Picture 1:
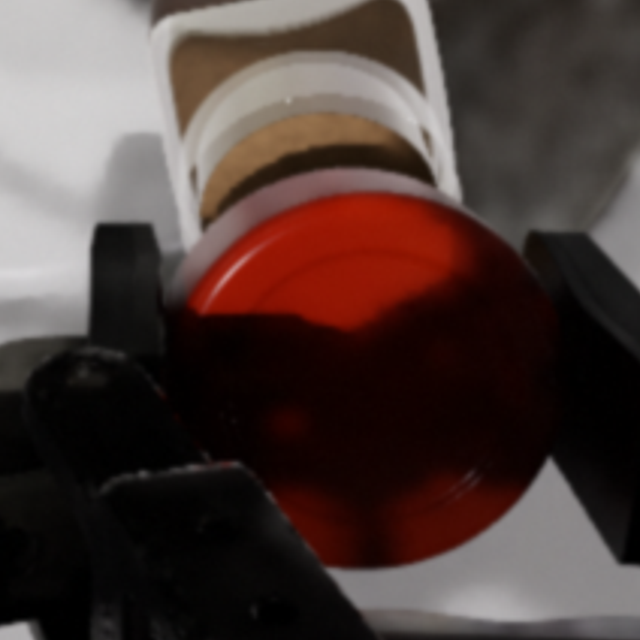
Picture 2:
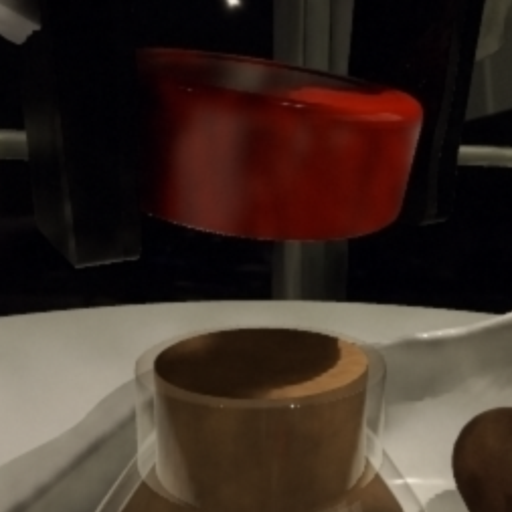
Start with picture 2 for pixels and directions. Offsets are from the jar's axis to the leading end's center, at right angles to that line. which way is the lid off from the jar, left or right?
left
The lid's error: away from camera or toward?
Away from the camera.
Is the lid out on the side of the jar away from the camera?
Yes
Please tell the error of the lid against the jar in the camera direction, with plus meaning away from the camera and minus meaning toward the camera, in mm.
+1.3 mm
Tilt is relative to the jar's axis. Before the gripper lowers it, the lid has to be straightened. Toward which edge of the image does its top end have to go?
Left
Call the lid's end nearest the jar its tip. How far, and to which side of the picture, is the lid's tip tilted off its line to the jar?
7° to the left
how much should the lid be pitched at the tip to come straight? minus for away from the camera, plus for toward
+17°
